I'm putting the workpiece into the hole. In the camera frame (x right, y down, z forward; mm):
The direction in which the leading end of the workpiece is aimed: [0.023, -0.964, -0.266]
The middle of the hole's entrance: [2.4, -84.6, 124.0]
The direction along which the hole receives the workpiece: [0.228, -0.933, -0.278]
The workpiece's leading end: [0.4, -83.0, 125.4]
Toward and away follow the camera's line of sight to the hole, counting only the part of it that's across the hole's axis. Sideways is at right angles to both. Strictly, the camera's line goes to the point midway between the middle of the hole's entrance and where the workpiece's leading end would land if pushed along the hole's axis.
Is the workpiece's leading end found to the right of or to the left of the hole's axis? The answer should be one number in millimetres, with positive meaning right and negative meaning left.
-1
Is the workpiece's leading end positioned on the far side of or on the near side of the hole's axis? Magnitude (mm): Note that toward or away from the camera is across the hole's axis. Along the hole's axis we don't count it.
Far side, 1 mm
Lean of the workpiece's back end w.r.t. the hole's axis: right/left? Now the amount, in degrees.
Right, 11.8°
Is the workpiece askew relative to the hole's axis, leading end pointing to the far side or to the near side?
Far side
